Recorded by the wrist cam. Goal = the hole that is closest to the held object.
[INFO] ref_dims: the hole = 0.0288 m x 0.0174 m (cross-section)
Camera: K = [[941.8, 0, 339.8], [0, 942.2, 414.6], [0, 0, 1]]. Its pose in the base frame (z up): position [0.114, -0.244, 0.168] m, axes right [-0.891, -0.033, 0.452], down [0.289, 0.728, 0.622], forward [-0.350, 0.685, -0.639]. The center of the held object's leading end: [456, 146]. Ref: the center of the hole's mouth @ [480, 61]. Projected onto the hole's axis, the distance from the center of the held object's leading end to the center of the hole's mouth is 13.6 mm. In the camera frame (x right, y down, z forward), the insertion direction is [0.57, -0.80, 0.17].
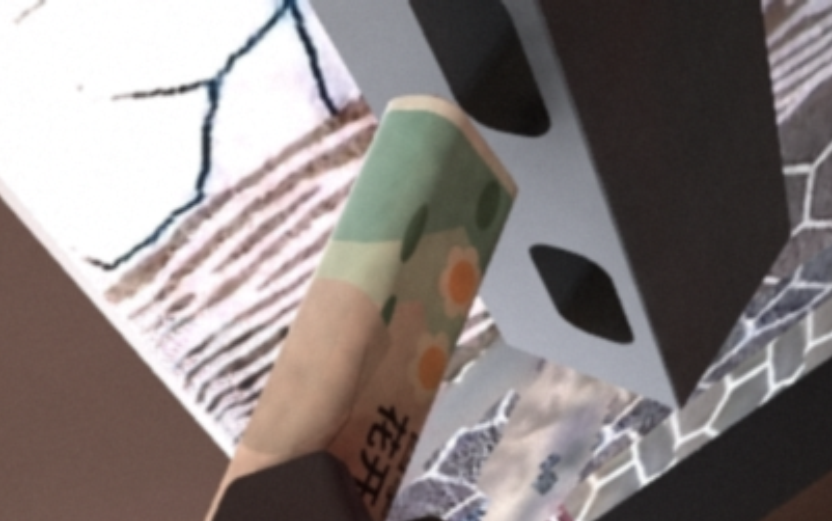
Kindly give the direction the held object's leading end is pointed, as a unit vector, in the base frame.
[-0.67, -0.55, -0.51]

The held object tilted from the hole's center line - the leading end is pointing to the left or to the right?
Left

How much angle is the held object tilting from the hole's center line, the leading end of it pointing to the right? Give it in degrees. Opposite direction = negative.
-12

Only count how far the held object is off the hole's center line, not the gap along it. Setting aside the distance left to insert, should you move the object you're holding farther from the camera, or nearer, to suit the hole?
Farther

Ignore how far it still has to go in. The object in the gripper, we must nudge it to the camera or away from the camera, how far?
Away from the camera, 2.7 mm.

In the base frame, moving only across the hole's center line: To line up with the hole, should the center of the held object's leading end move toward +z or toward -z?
-z

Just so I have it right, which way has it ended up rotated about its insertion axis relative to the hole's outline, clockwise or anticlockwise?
Anticlockwise

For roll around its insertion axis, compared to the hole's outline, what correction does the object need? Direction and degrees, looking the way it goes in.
Clockwise 4°

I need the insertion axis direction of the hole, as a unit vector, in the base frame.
[-0.80, -0.49, -0.35]
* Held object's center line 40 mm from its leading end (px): [343, 414]
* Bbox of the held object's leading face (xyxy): [390, 90, 519, 194]
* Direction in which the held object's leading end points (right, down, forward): [0.38, -0.91, 0.18]
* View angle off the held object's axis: 62°
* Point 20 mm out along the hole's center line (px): [400, 170]
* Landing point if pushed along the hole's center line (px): [510, 71]
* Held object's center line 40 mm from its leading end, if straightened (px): [285, 382]
